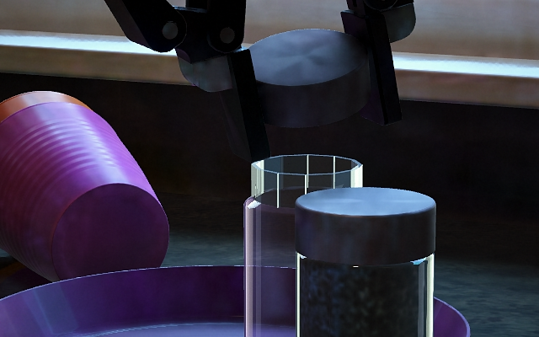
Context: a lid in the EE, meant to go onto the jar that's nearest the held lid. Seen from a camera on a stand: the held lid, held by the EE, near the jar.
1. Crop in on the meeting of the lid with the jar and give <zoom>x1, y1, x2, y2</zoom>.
<zoom>200, 40, 420, 260</zoom>
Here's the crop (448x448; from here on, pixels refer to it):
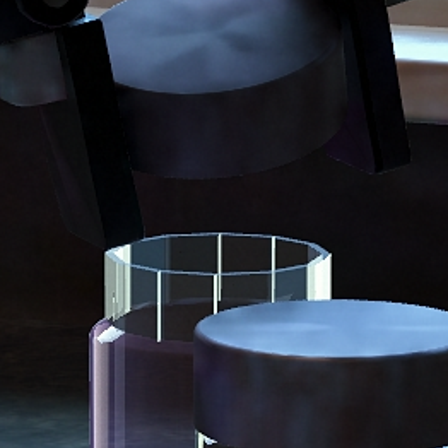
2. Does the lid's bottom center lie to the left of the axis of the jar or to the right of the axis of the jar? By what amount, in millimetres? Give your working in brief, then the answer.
Bottom at (217, 116), jar at (218, 253)
Gap along the axis ≈ 22.8 mm
Pushed straight on, it lands at (217, 253)
Its miss has a component of 0.6 px to the left
Scale that way ≈ 6.07 px/mm
Offset = 0.6 / 6.07 = 0.1 mm
=> Left, 0.1 mm
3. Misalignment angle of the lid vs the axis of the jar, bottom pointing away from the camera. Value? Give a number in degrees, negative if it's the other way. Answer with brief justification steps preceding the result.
If it were straight, the lid would be seen about 81° from end-on
It's seen about 63° from end-on
Its tail end leans 81 - 63 = 18° nearer to the camera, so its bottom points further from the camera
=> 18
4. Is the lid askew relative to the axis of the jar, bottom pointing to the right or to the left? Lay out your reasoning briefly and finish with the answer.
Bottom at (217, 116)
10 mm back along its center line: (212, 62)
If it were straight, that would be at (217, 55)
The difference has a component of 5.5 px to the left
At about 6.14 px/mm, that's 5.5 / 6.14 = 0.9 mm
Its tail end leans asin(0.9 / 10) = 5° that way, so its bottom points to the right
=> Right
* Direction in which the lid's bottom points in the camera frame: [0.10, 0.87, 0.49]
